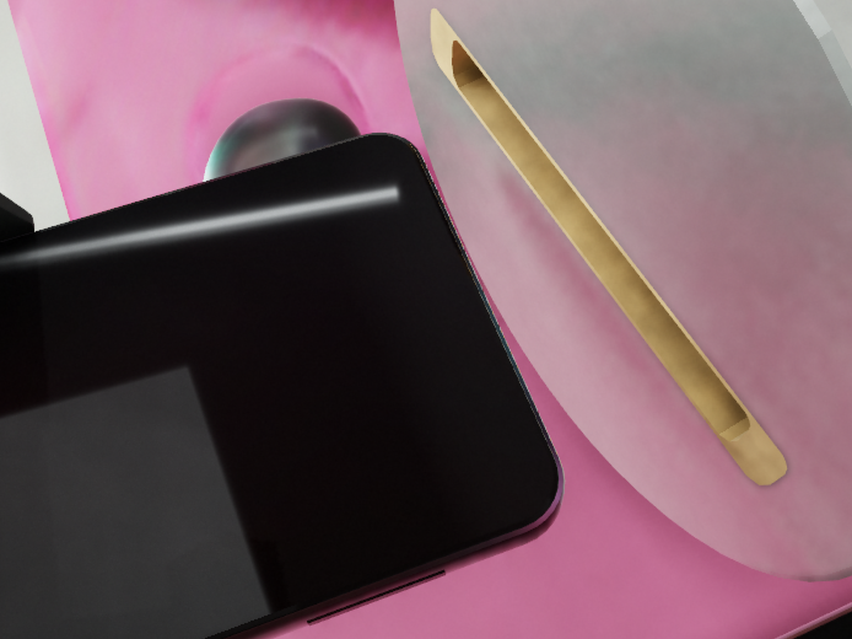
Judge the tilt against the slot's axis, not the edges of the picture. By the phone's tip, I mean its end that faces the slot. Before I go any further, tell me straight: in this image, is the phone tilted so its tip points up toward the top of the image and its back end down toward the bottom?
No
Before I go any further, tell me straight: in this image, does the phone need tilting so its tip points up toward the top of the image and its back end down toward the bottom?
Yes
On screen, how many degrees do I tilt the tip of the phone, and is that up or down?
10°, up
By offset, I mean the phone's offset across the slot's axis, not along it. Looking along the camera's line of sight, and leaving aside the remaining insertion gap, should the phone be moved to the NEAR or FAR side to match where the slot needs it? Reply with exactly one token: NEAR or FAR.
NEAR
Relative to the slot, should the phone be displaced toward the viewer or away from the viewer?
Toward the viewer
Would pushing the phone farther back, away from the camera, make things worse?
Yes
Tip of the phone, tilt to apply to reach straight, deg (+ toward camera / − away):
-6°
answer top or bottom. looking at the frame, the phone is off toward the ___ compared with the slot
bottom
